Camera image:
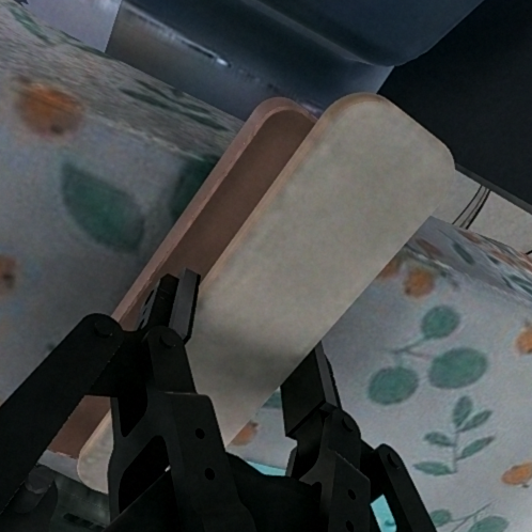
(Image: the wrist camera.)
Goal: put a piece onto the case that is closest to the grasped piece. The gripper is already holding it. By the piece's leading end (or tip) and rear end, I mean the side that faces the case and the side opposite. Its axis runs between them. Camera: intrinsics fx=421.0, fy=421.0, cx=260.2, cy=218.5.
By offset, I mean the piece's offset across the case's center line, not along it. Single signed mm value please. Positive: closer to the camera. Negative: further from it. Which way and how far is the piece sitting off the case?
1.9
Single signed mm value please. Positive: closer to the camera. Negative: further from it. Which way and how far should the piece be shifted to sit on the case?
-1.9
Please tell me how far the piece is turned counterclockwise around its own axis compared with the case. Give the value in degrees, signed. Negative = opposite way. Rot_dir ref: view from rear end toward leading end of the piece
1
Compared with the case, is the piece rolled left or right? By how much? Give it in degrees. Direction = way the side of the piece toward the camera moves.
Left, 1°
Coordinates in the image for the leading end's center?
(241, 333)
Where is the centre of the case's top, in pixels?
(184, 320)
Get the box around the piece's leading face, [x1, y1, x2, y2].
[67, 72, 465, 497]
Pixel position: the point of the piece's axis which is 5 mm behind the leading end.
(242, 342)
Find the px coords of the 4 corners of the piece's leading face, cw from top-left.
(352, 72), (465, 161), (172, 497), (67, 467)
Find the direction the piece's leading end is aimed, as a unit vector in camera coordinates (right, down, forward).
[-0.12, -0.42, 0.90]
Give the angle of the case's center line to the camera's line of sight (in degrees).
38°
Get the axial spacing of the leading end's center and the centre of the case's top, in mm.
12.4 mm
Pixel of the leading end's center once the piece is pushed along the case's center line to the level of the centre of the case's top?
(239, 313)
